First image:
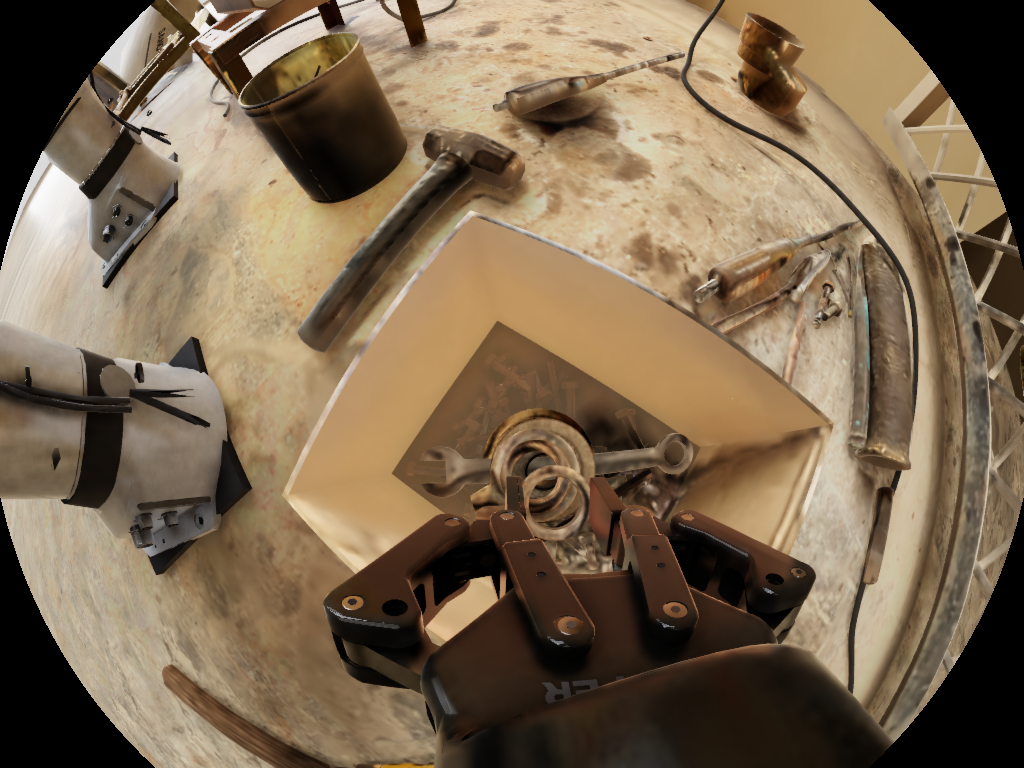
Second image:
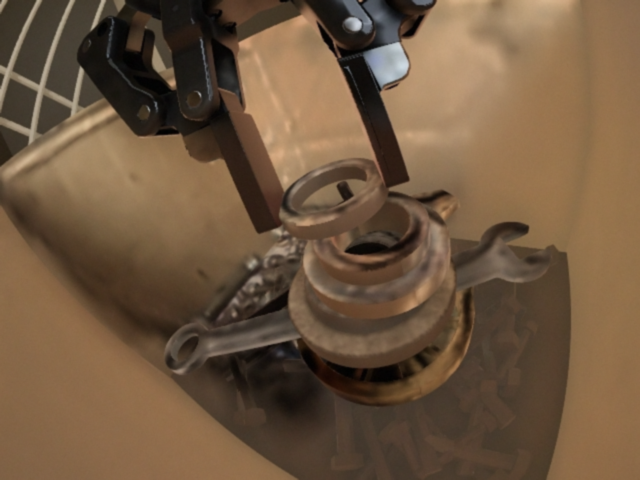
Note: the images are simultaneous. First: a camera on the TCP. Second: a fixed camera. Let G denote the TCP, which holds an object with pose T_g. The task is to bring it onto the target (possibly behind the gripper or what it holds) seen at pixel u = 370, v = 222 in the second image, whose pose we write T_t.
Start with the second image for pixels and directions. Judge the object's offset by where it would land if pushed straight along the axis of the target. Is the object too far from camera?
Yes
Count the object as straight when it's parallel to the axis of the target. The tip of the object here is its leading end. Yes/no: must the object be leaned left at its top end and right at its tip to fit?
no
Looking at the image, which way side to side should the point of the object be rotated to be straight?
Left
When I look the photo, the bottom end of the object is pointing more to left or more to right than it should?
right
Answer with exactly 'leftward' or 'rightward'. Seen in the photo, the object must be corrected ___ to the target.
rightward
